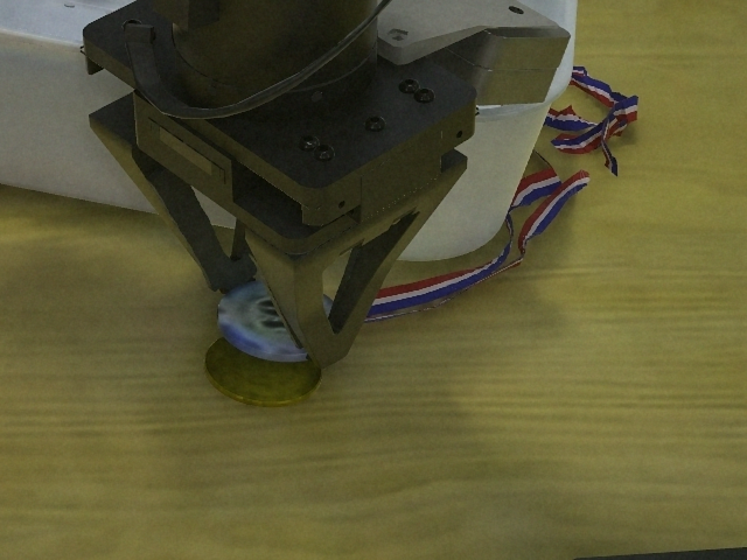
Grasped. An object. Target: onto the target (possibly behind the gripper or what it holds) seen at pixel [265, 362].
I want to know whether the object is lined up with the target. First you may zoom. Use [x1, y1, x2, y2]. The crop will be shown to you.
[160, 190, 410, 440]
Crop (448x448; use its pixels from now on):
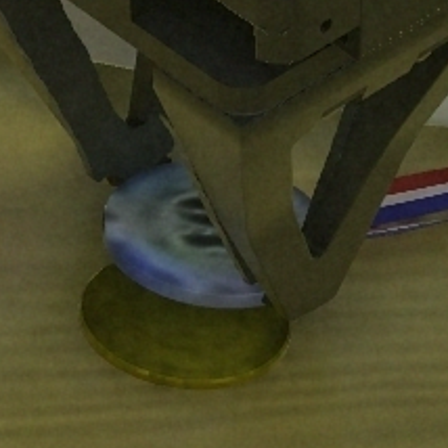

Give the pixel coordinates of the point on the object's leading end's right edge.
[328, 255]

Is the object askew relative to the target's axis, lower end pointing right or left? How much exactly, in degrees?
1° right

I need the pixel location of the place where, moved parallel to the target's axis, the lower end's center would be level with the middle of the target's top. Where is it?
[214, 246]

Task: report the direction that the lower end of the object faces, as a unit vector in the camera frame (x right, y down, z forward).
[-0.13, 0.81, 0.57]

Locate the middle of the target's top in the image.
[189, 308]

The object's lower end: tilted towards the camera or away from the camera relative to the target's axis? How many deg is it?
0°

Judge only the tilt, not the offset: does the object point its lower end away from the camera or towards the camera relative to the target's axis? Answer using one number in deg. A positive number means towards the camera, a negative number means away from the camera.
0

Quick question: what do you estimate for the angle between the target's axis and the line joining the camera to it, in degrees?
53

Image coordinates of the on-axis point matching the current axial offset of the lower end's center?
[190, 302]

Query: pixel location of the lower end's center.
[215, 240]

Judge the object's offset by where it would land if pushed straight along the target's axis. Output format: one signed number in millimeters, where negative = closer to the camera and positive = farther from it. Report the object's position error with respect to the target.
19.2

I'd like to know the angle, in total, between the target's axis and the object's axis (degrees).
1

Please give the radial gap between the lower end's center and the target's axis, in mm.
19.4
